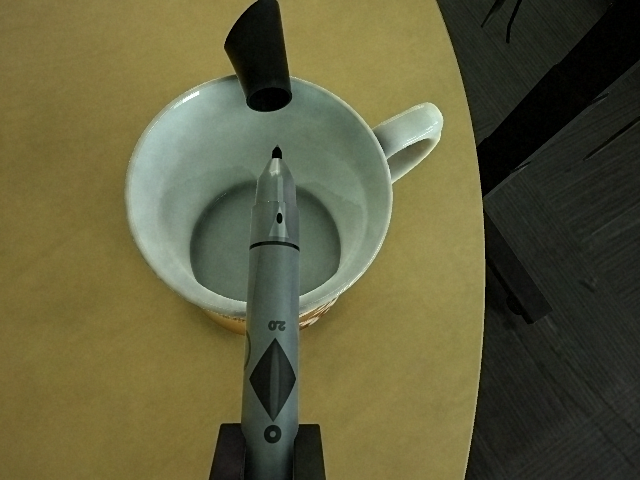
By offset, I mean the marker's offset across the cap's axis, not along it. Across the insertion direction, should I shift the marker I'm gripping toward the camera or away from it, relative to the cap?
I should shift it away from the camera.
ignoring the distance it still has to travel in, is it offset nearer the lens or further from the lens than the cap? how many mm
nearer the lens, 2.7 mm
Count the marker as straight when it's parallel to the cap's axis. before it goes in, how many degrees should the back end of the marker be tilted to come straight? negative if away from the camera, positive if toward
-4°
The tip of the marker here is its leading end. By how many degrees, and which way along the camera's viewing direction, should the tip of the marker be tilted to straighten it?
4° toward the camera
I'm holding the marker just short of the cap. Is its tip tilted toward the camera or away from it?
Away from the camera.
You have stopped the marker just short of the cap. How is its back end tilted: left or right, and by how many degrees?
Left, 10°
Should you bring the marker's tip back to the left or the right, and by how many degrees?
The left, 10°
